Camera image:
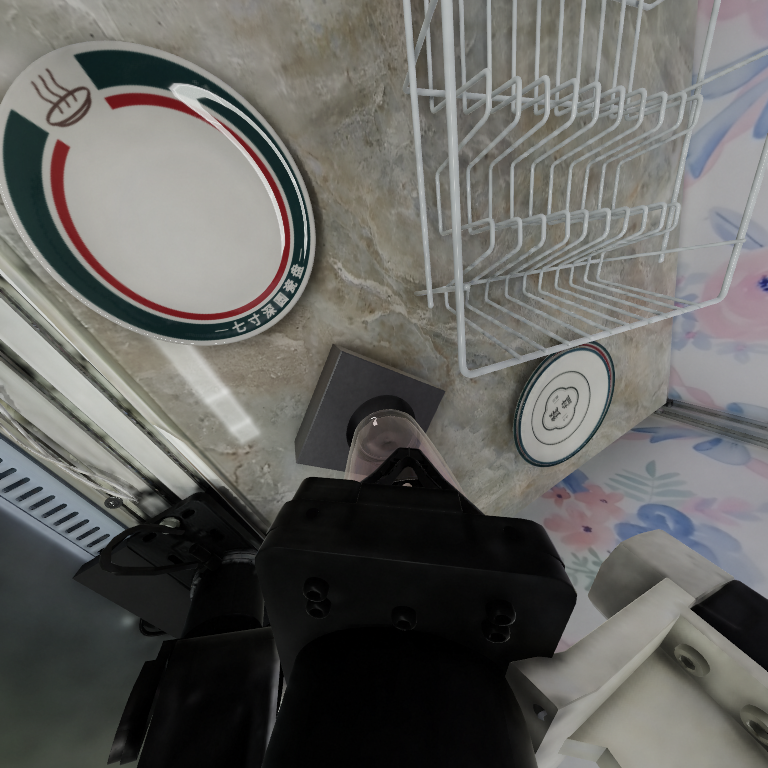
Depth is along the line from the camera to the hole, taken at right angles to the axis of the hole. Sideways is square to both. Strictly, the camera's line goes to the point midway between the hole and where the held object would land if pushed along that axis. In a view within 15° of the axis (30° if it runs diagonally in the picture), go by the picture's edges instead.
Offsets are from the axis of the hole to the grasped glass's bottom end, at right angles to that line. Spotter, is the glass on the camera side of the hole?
Yes
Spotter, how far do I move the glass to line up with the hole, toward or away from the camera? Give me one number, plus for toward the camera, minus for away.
-4.3 mm
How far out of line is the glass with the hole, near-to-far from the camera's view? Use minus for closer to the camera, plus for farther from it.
-4.3 mm
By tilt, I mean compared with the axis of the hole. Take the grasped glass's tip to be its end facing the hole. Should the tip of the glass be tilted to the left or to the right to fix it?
The tip should be tilted to the left.
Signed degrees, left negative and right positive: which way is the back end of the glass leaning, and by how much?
-16°
